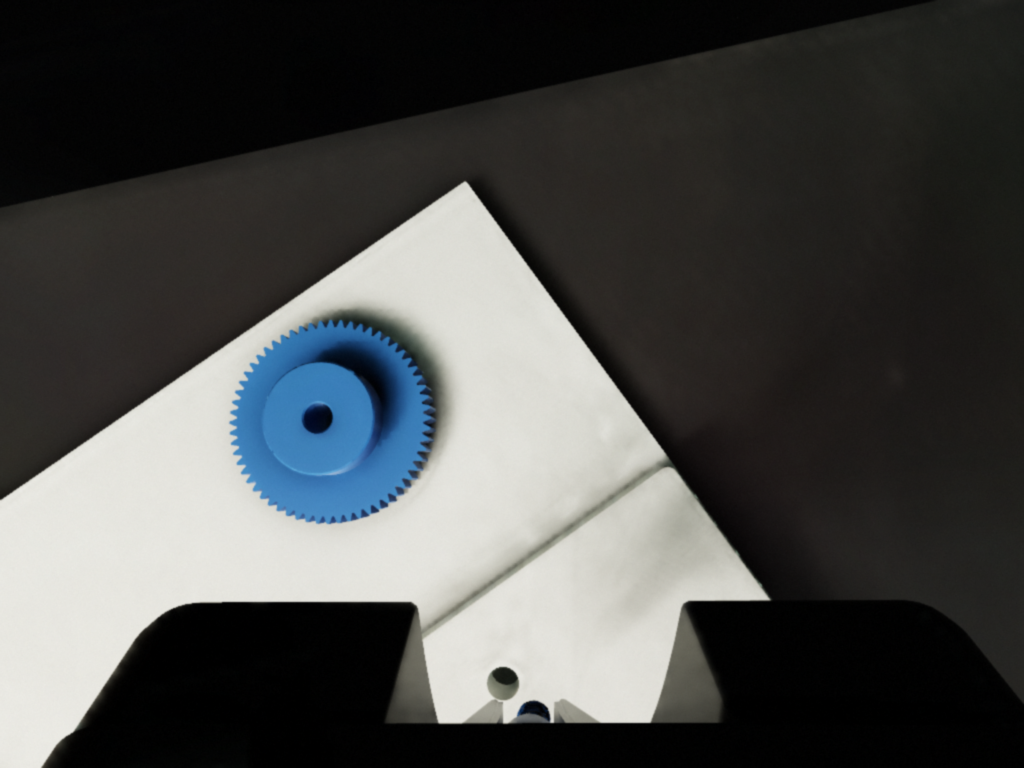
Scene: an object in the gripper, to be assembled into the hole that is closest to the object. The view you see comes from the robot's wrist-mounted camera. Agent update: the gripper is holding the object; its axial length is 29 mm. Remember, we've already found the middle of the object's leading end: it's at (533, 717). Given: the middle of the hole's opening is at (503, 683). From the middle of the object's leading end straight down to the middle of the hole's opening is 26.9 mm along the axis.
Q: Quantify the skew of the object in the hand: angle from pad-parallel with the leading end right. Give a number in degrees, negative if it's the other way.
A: 3.7

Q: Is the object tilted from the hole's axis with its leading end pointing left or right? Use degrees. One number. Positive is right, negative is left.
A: 1.6

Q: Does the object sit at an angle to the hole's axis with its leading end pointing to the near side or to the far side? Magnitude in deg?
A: 3.3° to the far side
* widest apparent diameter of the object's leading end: 36 px
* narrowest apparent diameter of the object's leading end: 33 px
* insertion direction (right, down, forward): [0.05, 0.13, 0.99]
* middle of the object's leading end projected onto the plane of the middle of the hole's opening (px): (535, 684)
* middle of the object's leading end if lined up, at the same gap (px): (496, 716)
